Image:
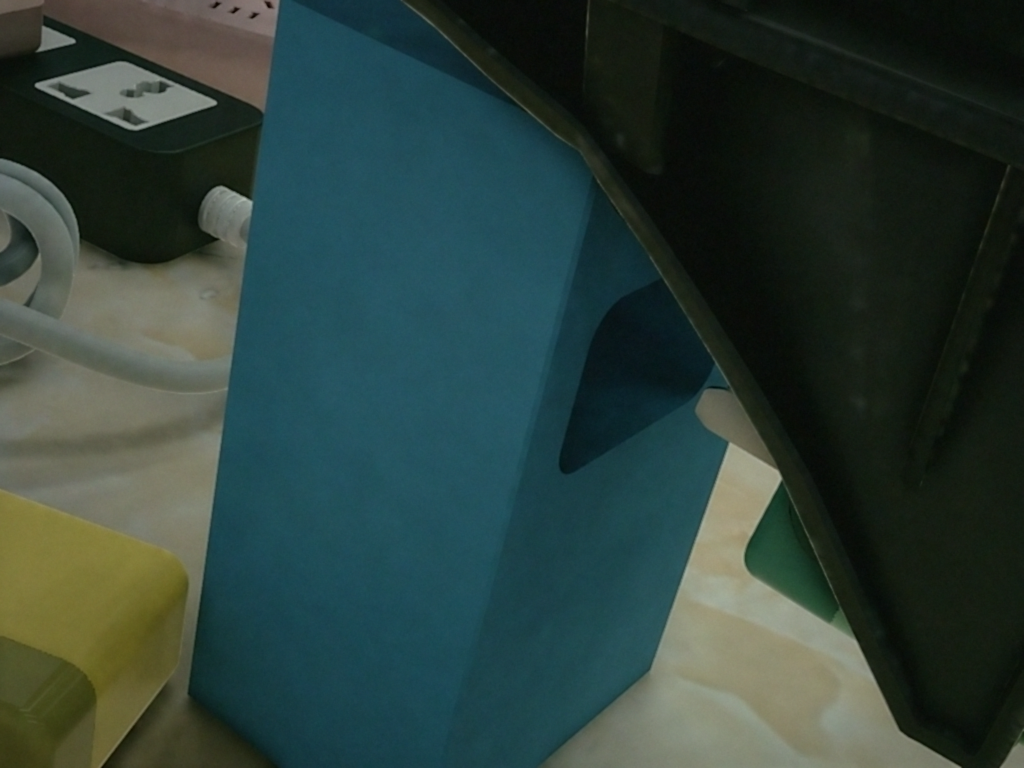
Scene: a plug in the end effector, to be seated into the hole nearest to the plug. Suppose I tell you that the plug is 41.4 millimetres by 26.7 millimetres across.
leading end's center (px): (717, 386)
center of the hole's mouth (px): (659, 353)
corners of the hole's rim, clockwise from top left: (600, 307), (758, 231), (706, 390), (550, 486)
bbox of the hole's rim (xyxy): [550, 231, 758, 486]
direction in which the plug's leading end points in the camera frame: [-0.81, -0.50, 0.30]
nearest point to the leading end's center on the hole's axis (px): (717, 385)
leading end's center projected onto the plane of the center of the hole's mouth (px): (658, 354)

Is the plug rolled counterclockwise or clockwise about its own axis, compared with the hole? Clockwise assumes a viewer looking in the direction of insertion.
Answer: clockwise

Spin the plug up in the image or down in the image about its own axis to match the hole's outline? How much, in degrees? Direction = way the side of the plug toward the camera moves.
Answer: down, 7 degrees

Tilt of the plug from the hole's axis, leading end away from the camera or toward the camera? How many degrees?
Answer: toward, 8 degrees

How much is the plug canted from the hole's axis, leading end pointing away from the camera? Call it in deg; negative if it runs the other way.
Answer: -8

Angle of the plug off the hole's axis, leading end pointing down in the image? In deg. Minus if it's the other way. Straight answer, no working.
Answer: -2

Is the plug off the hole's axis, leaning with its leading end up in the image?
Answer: yes

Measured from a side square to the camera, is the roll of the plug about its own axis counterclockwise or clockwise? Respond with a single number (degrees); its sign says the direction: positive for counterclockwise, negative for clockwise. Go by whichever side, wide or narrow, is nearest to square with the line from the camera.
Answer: 23
